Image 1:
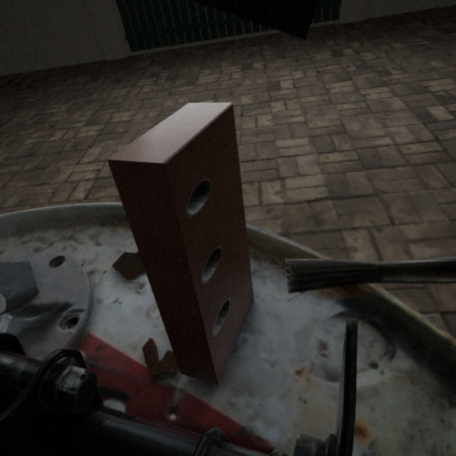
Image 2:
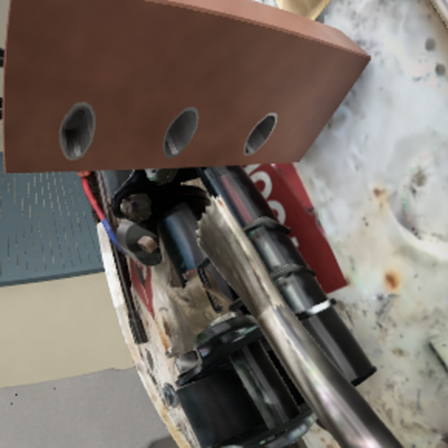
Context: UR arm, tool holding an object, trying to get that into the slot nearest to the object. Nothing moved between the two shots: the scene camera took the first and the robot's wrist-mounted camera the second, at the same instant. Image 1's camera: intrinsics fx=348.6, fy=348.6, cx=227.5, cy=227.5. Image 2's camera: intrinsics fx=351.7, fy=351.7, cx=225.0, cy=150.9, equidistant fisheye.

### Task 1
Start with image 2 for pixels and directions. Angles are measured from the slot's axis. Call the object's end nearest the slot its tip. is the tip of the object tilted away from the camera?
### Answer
yes

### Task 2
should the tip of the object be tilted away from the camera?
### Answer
no

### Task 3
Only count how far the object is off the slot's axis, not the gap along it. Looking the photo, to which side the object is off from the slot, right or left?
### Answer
Left

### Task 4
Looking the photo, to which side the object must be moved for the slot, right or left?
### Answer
Right

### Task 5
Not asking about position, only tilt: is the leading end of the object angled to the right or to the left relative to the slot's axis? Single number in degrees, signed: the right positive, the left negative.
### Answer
-6
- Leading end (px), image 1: (284, 275)
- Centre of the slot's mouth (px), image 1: (212, 263)
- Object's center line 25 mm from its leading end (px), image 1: (357, 274)
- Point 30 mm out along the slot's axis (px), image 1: (285, 277)
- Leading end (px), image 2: (207, 219)
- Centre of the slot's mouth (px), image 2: (179, 133)
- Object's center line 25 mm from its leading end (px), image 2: (257, 294)
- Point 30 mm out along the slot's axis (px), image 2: (218, 213)
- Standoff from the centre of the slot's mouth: 30.2 mm
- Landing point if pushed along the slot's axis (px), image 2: (170, 137)
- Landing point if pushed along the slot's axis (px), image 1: (209, 261)

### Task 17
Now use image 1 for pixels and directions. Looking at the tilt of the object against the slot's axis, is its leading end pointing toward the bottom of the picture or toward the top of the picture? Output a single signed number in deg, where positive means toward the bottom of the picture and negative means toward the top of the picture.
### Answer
10

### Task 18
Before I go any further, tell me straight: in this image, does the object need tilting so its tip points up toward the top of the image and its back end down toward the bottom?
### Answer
Yes
